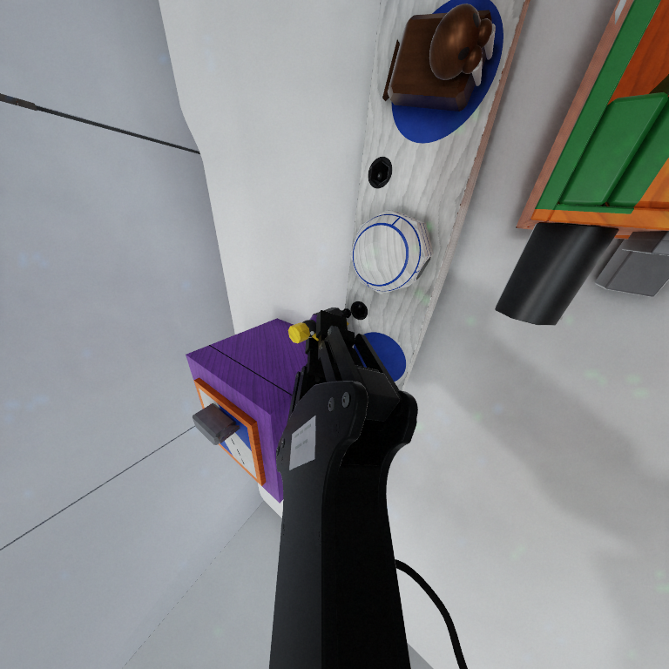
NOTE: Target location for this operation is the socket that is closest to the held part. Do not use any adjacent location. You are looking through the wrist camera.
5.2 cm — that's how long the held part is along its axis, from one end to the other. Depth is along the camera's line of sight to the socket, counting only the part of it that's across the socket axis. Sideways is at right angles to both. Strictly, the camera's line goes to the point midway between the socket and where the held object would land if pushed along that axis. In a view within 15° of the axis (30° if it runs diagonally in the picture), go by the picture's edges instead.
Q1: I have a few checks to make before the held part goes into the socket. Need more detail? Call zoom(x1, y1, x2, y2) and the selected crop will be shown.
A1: zoom(300, 260, 400, 360)
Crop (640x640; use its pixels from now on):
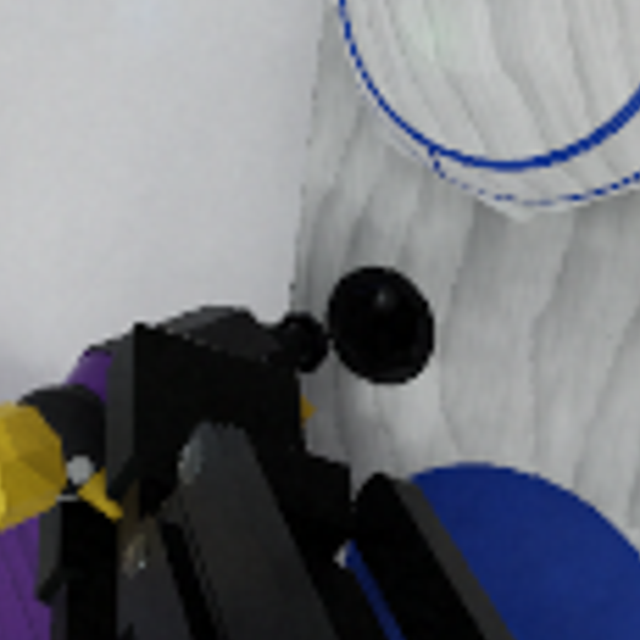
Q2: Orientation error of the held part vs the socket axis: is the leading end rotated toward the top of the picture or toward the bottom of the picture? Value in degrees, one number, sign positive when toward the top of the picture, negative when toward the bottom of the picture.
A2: -4
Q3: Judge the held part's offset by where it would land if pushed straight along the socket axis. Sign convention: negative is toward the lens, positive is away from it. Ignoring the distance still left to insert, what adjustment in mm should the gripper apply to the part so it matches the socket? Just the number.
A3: -7.7
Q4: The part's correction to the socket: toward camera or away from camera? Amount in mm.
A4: Toward camera, 7.7 mm.
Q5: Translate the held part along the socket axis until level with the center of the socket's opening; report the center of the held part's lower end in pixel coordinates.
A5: (318, 334)
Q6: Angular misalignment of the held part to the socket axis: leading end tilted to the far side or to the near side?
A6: near side
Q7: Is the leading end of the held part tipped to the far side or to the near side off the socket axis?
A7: near side
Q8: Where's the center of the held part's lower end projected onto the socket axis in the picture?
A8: (373, 330)
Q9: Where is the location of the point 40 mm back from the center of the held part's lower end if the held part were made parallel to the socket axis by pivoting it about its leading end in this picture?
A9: (95, 457)
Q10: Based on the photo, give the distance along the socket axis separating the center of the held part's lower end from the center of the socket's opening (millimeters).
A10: 1.3 mm
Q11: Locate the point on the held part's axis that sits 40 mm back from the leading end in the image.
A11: (57, 442)
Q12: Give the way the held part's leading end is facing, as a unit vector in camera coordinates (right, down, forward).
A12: [0.65, -0.32, 0.69]
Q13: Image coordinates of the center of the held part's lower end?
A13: (312, 337)
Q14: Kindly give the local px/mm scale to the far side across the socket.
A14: 7.6
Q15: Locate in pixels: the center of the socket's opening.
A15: (379, 326)
